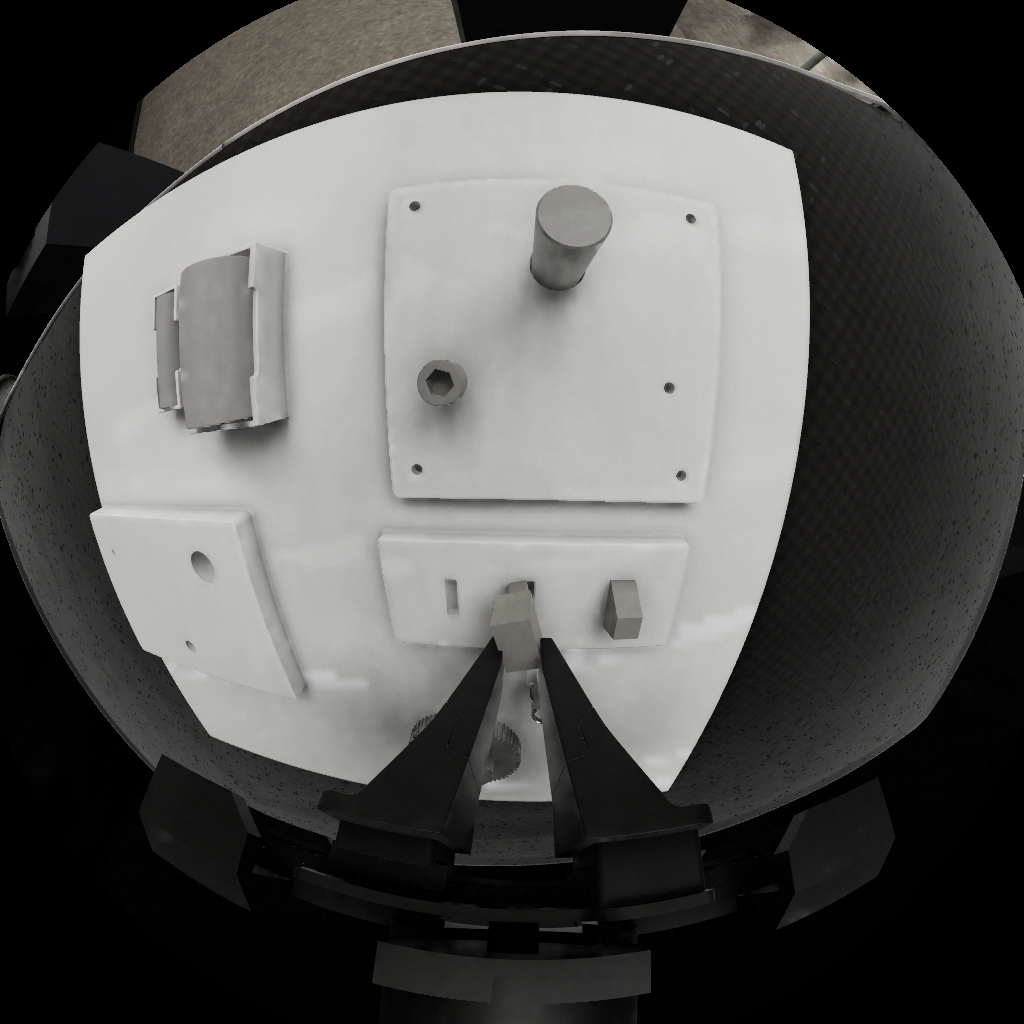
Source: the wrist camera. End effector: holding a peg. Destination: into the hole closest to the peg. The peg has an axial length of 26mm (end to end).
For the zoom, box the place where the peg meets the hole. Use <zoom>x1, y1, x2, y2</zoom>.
<zoom>440, 540, 570, 670</zoom>
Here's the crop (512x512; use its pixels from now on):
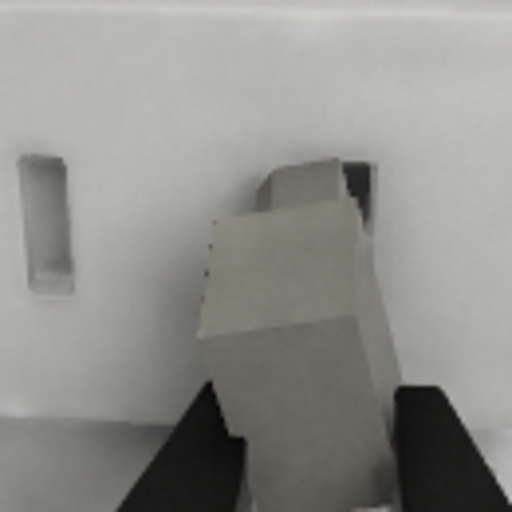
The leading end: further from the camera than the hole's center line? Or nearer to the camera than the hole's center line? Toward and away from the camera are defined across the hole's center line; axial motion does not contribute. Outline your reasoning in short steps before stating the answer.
Leading end at (315, 236), hole at (319, 245)
Gap along the axis ≈ 3.9 mm
Pushed straight in, it lands at (315, 214)
Its miss has a component of 31.6 px nearer to the camera
Scale that way ≈ 8.58 px/mm
Offset = 31.6 / 8.58 = 3.7 mm
=> Nearer
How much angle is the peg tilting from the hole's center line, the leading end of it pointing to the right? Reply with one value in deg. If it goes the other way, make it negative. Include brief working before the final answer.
Leading end at (315, 236)
20 mm back along its center line: (308, 377)
If it were straight, that would be at (312, 372)
The difference has a component of 4.2 px to the left
At about 12.21 px/mm, that's 4.2 / 12.21 = 0.3 mm
Its back end leans asin(0.3 / 20) = 1° that way, so its leading end points to the right
=> +1
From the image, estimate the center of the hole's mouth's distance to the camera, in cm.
14.7 cm
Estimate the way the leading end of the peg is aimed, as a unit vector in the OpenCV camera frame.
[0.05, -0.39, 0.92]
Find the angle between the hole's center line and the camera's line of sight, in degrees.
35°
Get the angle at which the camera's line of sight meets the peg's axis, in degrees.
36°
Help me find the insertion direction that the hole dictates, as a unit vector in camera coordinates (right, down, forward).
[0.03, -0.36, 0.93]
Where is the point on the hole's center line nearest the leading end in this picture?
(319, 268)
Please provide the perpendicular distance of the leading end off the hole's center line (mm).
3.7 mm
